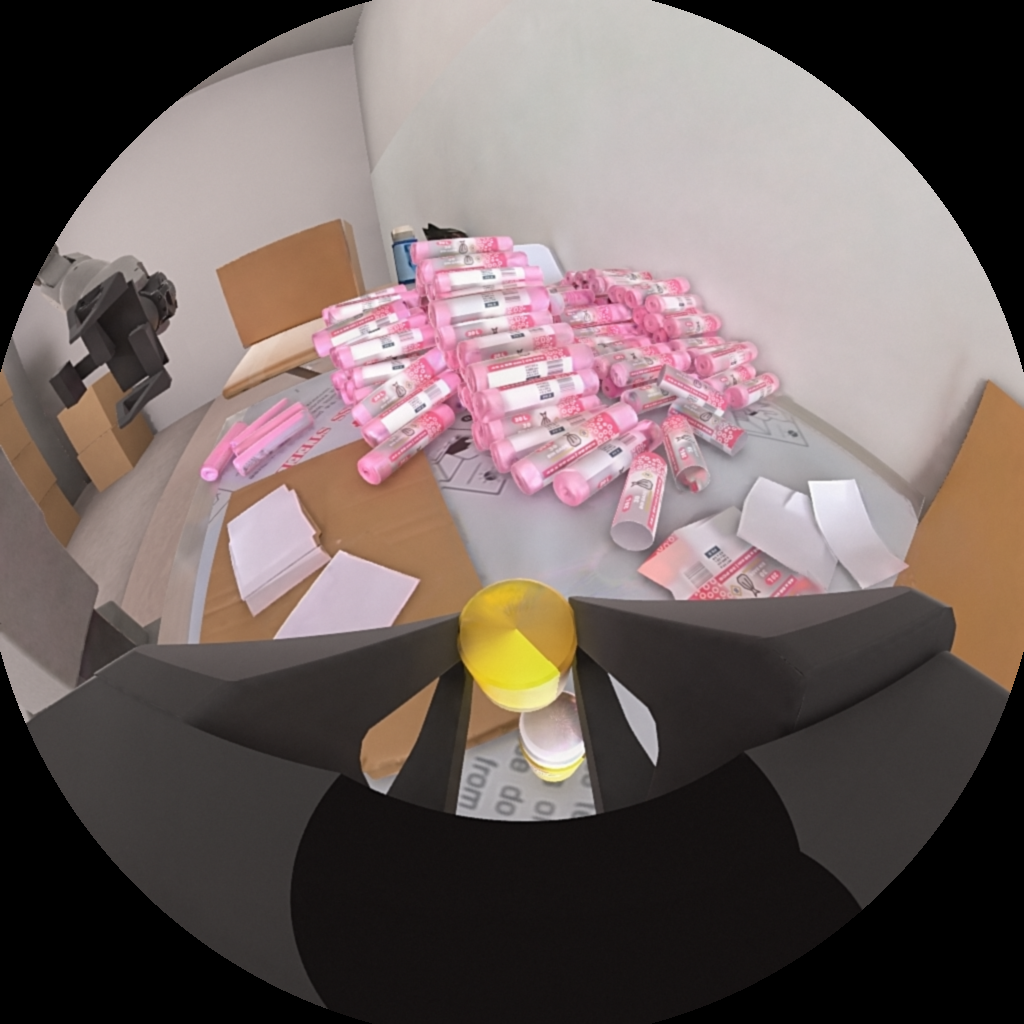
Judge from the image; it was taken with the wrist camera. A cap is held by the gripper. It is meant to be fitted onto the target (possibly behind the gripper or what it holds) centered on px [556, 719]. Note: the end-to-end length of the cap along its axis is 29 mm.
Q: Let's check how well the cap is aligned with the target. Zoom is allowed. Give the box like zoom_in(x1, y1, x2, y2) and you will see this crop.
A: zoom_in(450, 590, 650, 790)
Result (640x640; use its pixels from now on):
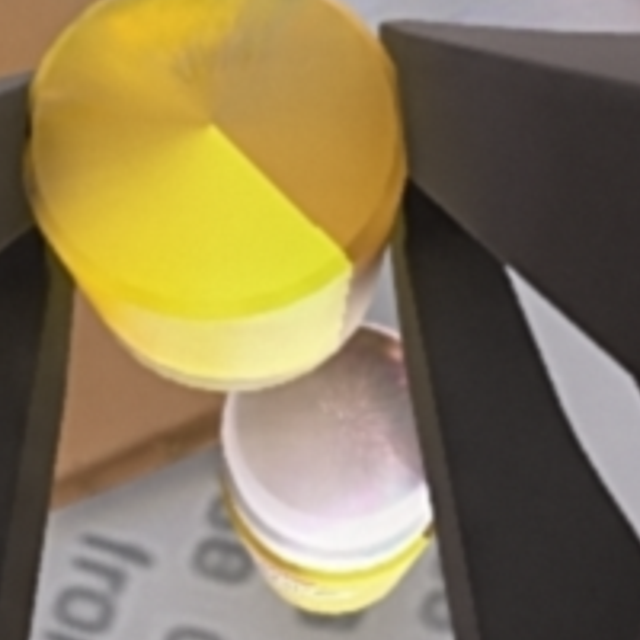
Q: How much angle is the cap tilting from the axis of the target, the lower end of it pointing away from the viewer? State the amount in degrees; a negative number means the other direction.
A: 5
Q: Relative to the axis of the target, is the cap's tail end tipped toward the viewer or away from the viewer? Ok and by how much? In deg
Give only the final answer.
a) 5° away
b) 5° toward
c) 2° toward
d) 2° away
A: b
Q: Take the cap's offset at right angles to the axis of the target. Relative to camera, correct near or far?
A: Near
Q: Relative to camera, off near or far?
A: Far
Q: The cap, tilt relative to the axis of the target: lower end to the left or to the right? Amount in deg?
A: 1° left
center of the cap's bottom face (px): [232, 248]
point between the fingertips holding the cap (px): [223, 127]
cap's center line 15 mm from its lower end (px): [223, 193]
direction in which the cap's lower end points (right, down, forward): [0.07, 0.65, 0.76]
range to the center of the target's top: 10.4 cm
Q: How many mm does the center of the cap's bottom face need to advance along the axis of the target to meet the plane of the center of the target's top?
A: Hard to tell when looking along the axis: about 0 to 8 mm. A look from the side would help.
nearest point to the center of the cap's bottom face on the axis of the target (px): [340, 405]
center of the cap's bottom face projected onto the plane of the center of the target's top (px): [235, 263]
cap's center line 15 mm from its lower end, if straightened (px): [218, 178]
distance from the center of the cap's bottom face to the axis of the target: 17.1 mm
